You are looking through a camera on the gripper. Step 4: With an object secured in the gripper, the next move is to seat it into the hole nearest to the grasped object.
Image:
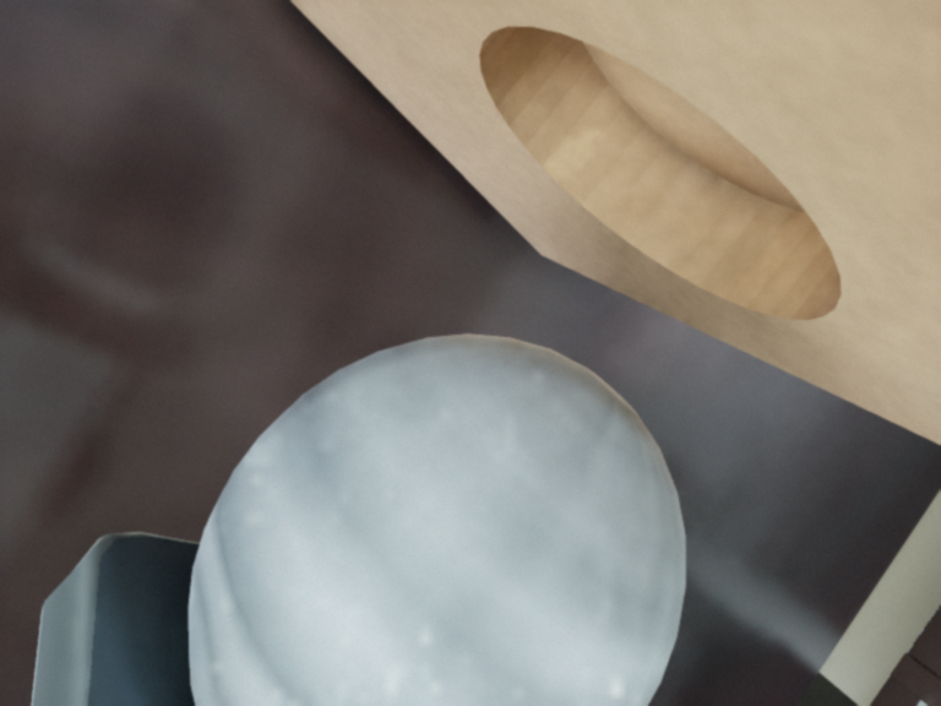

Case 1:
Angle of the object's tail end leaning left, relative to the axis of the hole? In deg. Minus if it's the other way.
4

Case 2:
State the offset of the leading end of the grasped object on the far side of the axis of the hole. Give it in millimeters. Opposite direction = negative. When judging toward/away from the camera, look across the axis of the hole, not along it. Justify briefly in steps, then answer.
Leading end at (611,391), hole at (644,188)
Gap along the axis ≈ 21.9 mm
Pushed straight in, it lands at (731,240)
Its miss has a component of 9.1 px to the near side
Scale that way ≈ 2.84 px/mm
Offset = 9.1 / 2.84 = 3.2 mm
Answer: -3.2

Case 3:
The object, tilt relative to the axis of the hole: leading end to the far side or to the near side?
near side

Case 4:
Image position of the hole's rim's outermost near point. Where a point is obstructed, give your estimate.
(689,100)

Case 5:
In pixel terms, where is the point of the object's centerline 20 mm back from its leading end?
(495,514)

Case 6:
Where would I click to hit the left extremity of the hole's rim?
(480,66)

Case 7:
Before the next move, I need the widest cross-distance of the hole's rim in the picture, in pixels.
439 px

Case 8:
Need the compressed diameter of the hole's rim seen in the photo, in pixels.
149 px

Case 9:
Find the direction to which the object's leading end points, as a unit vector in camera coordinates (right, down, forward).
[0.65, -0.74, -0.18]

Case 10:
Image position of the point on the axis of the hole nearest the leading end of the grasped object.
(530,330)

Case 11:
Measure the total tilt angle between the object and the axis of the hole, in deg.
11°
